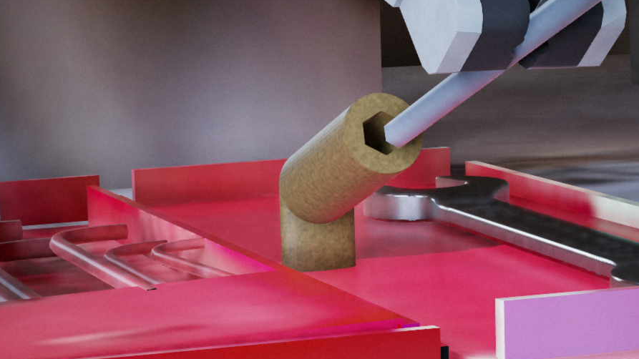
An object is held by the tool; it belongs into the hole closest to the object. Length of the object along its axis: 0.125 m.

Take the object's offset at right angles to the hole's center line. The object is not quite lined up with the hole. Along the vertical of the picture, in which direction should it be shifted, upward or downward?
Upward

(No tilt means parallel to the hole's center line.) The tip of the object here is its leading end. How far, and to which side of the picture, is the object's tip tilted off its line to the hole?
3° to the left

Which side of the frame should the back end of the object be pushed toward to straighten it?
Left

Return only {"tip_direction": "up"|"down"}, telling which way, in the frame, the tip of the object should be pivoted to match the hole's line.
{"tip_direction": "up"}
